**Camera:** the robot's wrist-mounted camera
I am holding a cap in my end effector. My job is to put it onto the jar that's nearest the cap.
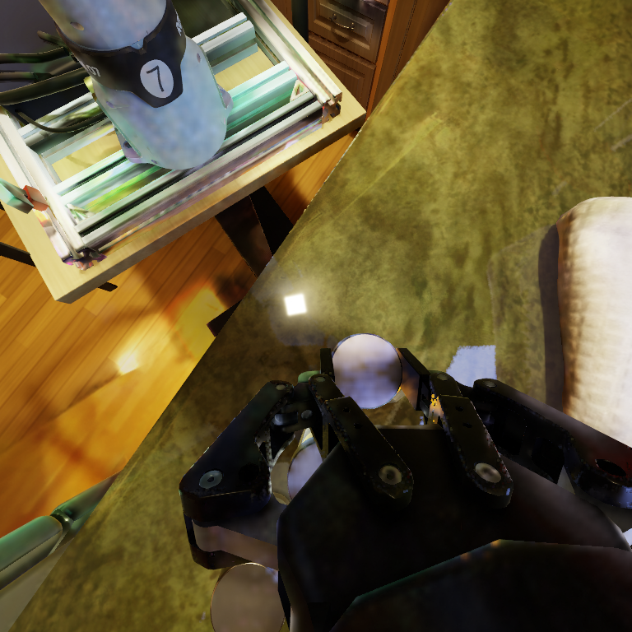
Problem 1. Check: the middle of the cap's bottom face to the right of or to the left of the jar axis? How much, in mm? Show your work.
Leading end at [362, 368], jar at [383, 373]
Gap along the axis ≈ 3.2 mm
Pushed straight on, it lands at [361, 368]
Its miss has a component of 22.2 px left
Scale that way ≈ 1.5 px/mm
Offset = 22.2 / 1.5 = 14.8 mm
Final answer: 14.8 mm left
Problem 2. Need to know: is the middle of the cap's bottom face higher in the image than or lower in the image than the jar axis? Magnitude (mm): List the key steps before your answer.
Leading end at [362, 368], jar at [383, 373]
Gap along the axis ≈ 3.2 mm
Pushed straight on, it lands at [361, 368]
Its miss has a component of 4.6 px toward the top of the picture
Scale that way ≈ 1.54 px/mm
Offset = 4.6 / 1.54 = 3.0 mm
Final answer: 3.0 mm higher
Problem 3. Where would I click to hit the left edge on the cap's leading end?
[327, 368]
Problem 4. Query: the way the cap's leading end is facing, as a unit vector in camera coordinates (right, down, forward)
[0.05, 0.18, 0.98]
